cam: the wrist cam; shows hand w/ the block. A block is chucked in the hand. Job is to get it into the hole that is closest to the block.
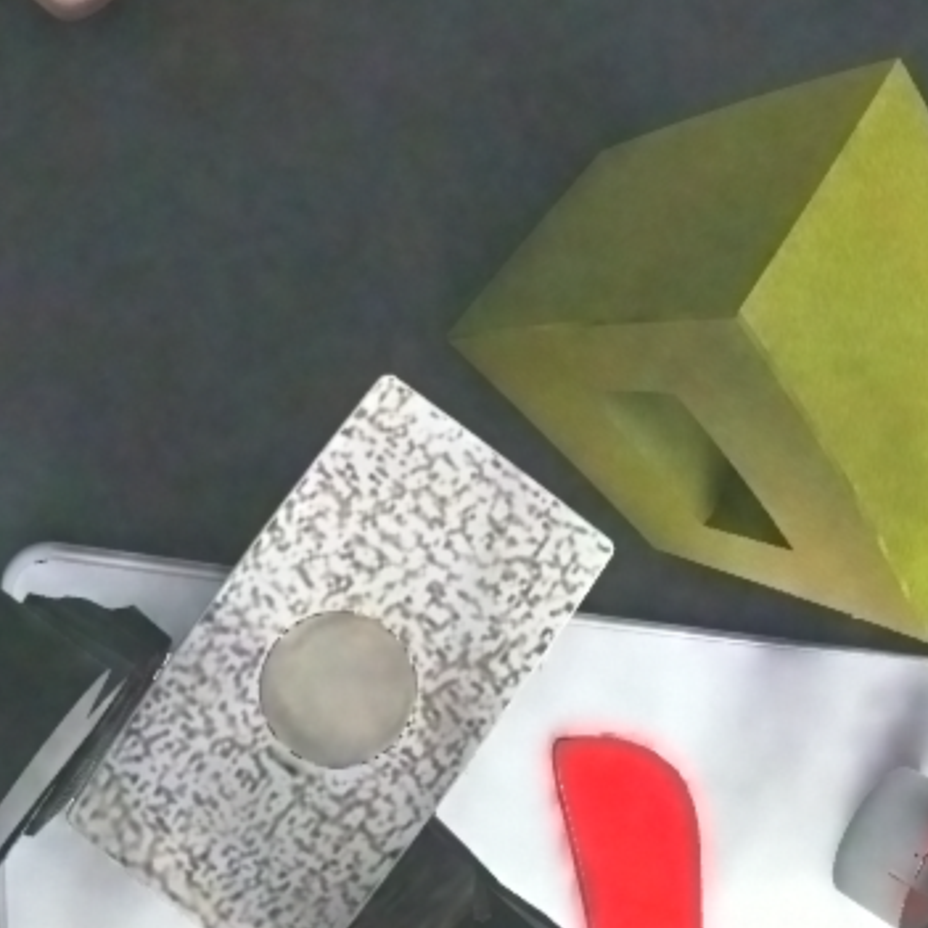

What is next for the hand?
Swing the block's tail end 2° to the left and 4° away from the viewer, pivoting on its leading end. Roll it 19° clockwise, as seen from its tail end. Move the block 25.2 mm to the right and 16.9 mm away from the viewer. Then guide it straight in.
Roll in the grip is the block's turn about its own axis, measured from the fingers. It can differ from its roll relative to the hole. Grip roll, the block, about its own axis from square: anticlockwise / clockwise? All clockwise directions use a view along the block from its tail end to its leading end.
Anticlockwise
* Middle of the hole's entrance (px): (692, 469)
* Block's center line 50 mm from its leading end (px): (271, 776)
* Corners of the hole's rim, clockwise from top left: (581, 388), (676, 393), (796, 551), (702, 525)
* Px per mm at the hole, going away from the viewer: 2.2
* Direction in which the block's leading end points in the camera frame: [0.56, -0.82, 0.13]
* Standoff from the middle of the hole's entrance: 24.6 mm
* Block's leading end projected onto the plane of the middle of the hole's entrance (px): (582, 340)
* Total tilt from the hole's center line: 5°
